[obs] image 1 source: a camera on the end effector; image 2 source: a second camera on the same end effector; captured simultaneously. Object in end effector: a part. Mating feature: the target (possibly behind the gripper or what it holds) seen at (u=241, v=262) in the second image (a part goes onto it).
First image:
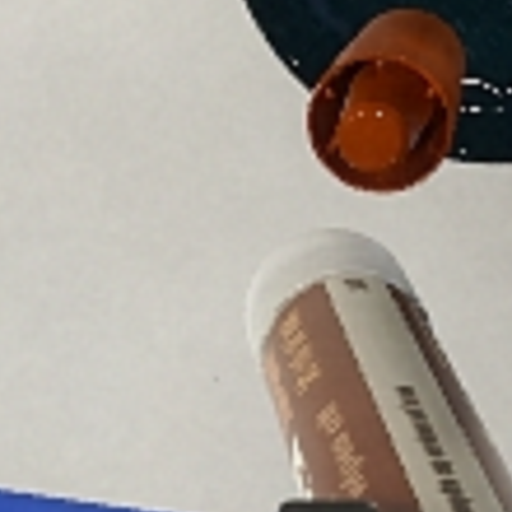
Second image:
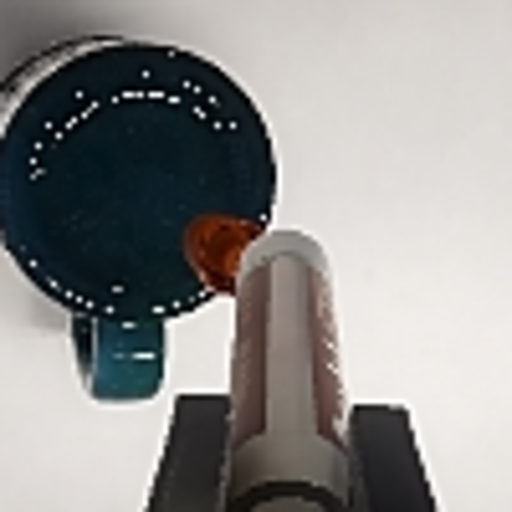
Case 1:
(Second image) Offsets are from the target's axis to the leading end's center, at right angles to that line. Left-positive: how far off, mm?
2 mm

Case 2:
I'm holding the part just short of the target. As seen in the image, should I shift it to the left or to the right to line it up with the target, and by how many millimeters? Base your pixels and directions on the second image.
To the right, 2 mm

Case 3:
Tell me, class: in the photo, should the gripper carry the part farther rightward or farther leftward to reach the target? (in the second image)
It should carry it farther rightward.

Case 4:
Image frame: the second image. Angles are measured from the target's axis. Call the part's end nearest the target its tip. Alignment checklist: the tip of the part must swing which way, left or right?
left

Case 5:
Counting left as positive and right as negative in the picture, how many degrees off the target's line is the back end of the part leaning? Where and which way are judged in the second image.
17°

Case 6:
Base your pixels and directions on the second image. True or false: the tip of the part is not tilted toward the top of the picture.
False

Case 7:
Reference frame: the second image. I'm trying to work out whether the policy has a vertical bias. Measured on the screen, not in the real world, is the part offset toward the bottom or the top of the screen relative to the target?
Top

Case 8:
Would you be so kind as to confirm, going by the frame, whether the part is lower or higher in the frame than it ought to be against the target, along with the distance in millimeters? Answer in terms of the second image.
Higher, 5 mm
